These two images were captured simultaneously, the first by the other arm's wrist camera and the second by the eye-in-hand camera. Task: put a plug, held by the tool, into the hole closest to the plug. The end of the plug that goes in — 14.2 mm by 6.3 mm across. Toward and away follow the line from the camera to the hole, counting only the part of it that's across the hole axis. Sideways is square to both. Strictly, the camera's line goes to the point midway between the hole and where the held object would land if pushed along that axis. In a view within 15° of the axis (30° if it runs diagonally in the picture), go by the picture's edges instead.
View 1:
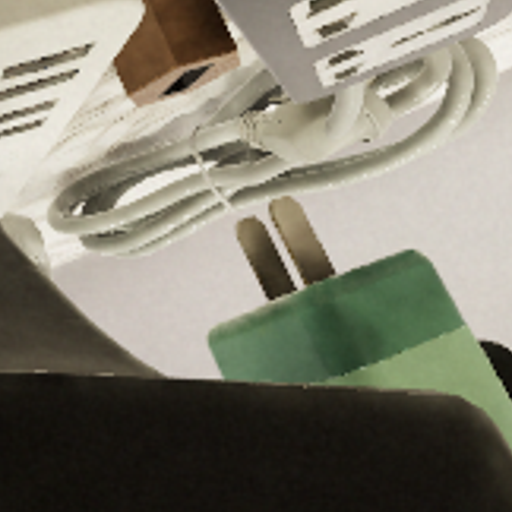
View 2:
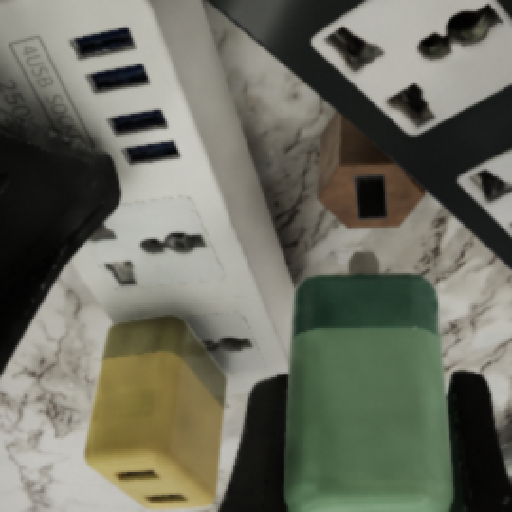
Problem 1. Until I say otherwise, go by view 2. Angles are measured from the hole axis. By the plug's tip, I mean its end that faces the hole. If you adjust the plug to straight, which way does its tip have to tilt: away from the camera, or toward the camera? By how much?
Toward the camera, 3 degrees

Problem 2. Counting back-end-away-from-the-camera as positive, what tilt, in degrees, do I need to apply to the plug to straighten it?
3 degrees

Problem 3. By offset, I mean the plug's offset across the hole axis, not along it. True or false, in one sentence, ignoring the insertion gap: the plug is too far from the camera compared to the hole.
False, it is not too far from the camera.

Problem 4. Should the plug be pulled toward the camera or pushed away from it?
pushed

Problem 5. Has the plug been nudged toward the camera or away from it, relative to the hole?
Toward it

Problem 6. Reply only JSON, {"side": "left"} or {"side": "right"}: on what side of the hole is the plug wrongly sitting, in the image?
{"side": "left"}

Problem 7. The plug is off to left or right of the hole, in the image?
Left

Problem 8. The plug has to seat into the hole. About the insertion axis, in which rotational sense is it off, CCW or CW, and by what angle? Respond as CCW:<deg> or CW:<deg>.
CW:4

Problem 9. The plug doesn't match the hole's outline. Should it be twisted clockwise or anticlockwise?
anticlockwise

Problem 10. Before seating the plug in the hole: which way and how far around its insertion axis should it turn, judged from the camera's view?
counterclockwise 4°
